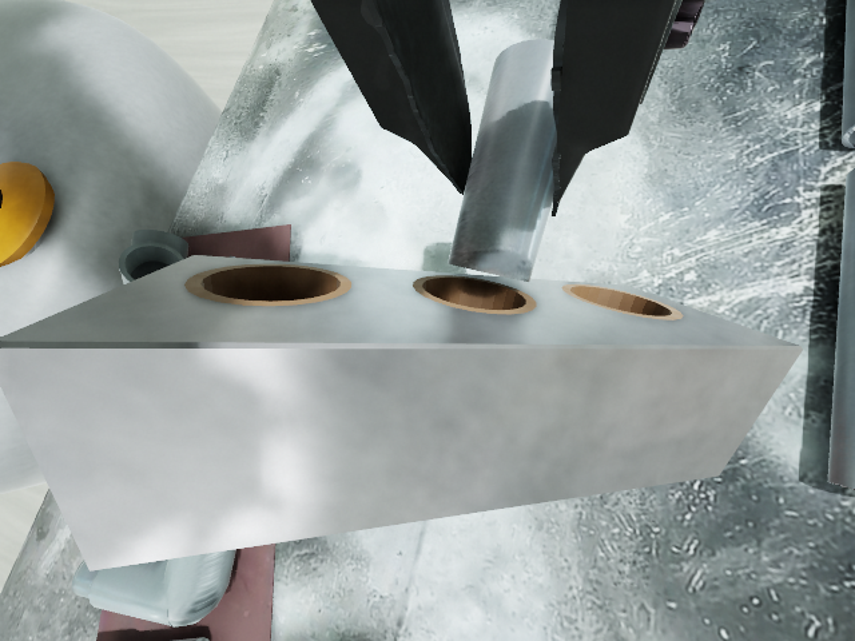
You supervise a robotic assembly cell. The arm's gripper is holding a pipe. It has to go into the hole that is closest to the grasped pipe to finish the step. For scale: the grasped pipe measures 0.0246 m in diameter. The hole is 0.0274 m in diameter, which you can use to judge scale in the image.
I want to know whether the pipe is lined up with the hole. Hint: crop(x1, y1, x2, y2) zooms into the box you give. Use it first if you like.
crop(250, 0, 640, 390)
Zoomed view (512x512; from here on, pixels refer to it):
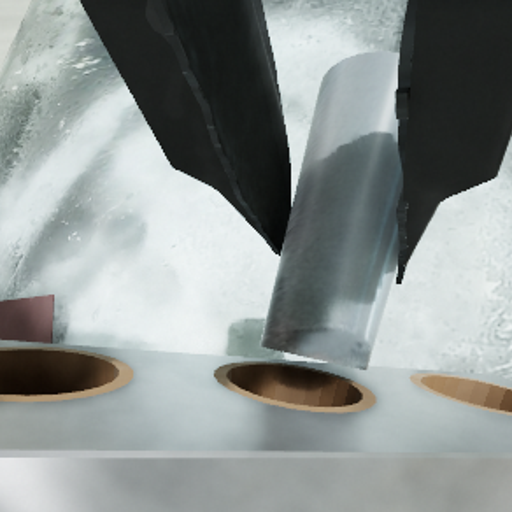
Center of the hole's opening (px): (293, 382)
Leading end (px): (312, 358)
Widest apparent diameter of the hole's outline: 138 px
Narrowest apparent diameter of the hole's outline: 37 px
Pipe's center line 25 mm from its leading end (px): (341, 243)
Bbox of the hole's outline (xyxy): [226, 364, 362, 407]
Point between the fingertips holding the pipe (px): (344, 261)
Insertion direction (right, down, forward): [-0.12, 0.92, 0.37]
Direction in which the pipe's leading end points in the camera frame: [-0.22, 0.95, 0.21]
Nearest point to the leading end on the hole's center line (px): (296, 368)
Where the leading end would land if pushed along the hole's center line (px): (309, 370)

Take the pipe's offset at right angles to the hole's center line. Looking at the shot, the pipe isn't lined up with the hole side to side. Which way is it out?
Right

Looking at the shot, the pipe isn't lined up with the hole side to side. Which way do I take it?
Left

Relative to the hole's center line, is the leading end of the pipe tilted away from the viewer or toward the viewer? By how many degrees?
10.5° toward

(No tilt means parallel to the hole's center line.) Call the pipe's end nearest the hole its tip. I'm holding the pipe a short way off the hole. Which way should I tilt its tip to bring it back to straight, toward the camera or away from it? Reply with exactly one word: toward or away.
away

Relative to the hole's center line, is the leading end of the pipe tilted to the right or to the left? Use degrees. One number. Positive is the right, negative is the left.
-3.3

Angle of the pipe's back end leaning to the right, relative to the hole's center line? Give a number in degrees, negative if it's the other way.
3.3

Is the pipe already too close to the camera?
No

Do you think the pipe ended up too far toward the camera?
No
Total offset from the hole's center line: 13.6 mm
